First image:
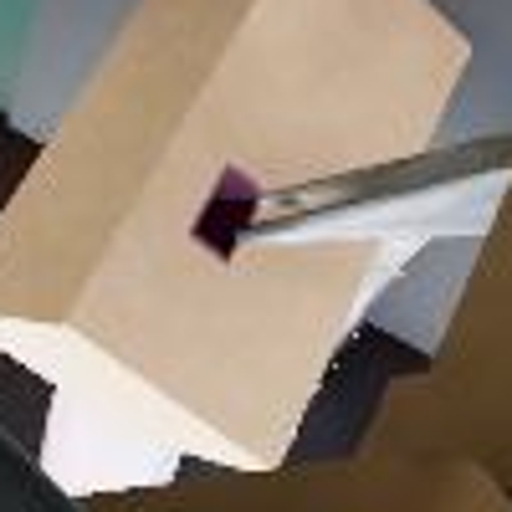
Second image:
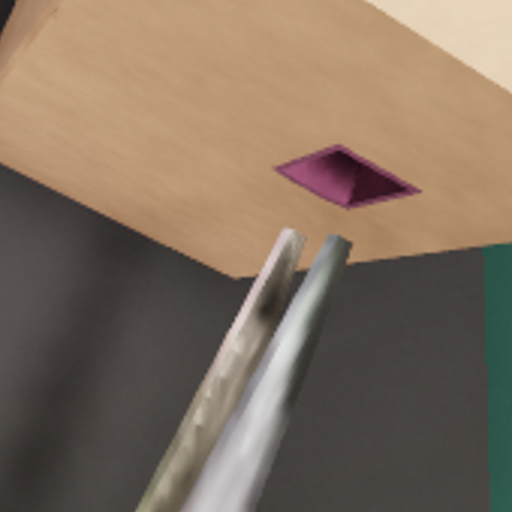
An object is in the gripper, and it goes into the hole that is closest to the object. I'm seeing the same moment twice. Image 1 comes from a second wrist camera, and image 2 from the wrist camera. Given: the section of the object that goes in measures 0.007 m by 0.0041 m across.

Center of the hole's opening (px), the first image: x=228, y=213
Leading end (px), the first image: x=250, y=217
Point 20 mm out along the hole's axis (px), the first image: x=321, y=215
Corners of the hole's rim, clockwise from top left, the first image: x=228, y=168, x=261, y=195, x=227, y=258, x=193, y=231
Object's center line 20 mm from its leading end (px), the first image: x=355, y=203
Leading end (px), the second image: x=317, y=234
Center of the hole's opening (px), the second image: x=342, y=180
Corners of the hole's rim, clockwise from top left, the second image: x=279, y=170, x=339, y=149, x=410, y=190, x=344, y=206
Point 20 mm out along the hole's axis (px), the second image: x=248, y=421
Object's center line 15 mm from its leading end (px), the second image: x=237, y=415
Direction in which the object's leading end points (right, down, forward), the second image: [0.41, -0.91, 0.02]
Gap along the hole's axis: 5 mm
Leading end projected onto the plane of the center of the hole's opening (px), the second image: x=340, y=177
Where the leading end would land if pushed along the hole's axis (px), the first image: x=228, y=217
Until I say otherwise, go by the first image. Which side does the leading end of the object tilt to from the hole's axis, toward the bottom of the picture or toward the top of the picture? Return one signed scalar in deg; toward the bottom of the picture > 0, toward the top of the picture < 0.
5.7
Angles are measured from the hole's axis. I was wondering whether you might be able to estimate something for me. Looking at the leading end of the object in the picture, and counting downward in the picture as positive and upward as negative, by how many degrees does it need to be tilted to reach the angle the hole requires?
-5.7°
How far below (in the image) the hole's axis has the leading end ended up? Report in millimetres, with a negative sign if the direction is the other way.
1
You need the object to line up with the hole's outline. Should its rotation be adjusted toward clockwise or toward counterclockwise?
It should be adjusted toward counterclockwise.
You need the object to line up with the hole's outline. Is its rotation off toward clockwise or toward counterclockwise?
It's off toward clockwise.
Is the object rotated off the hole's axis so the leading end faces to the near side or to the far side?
Near side
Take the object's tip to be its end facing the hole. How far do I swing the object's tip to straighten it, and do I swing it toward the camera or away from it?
3.5°, away from the camera
